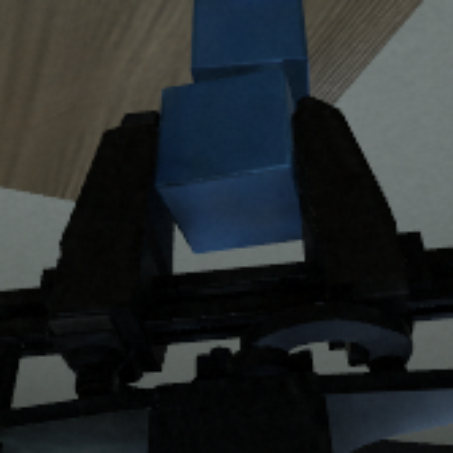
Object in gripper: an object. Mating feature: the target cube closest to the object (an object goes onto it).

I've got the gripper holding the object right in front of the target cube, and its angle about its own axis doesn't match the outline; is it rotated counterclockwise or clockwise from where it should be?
It's rotated 7° counterclockwise from where it should be.
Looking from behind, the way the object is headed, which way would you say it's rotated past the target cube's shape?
Counterclockwise.
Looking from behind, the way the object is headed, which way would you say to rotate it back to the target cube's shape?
Clockwise.
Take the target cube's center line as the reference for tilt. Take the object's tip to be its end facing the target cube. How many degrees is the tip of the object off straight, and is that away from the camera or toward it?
4°, away from the camera
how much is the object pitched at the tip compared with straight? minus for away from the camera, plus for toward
-4°
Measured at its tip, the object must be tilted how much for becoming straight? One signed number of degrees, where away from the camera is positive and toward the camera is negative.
-4°
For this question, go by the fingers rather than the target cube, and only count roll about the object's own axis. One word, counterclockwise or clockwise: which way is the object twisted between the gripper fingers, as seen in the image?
counterclockwise
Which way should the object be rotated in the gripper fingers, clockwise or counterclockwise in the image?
Clockwise
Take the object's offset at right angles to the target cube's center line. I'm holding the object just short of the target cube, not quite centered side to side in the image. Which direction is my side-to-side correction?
Rightward.
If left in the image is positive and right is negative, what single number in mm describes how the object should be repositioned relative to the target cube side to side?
-4.5 mm
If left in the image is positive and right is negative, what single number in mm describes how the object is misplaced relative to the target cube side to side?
+4.5 mm
